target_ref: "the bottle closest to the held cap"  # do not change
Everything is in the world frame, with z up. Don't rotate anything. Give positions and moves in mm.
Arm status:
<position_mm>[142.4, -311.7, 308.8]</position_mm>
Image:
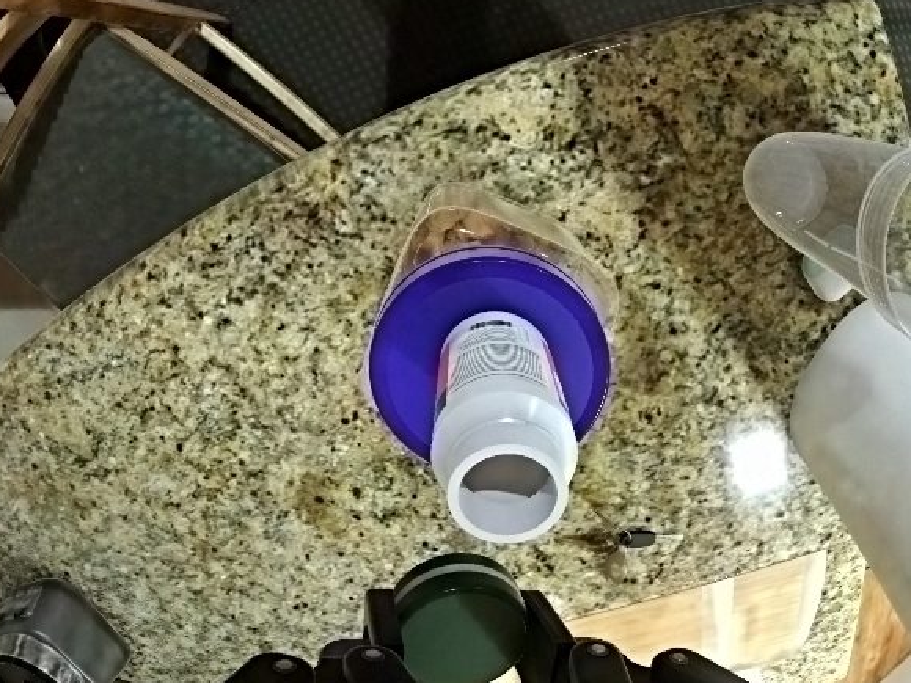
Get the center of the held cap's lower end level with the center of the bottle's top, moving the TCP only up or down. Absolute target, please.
[142.4, -311.7, 276.1]
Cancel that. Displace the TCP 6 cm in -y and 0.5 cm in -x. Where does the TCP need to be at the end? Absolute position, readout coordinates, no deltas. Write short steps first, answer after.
Now at [142.4, -311.7, 308.8]
Move by [-5.0, -60.0, 0.0]
x: 142.4 - 5.0 = 137.4
y: -311.7 - 60.0 = -371.7
z: 308.8 + 0.0 = 308.8
So: [137.4, -371.7, 308.8]
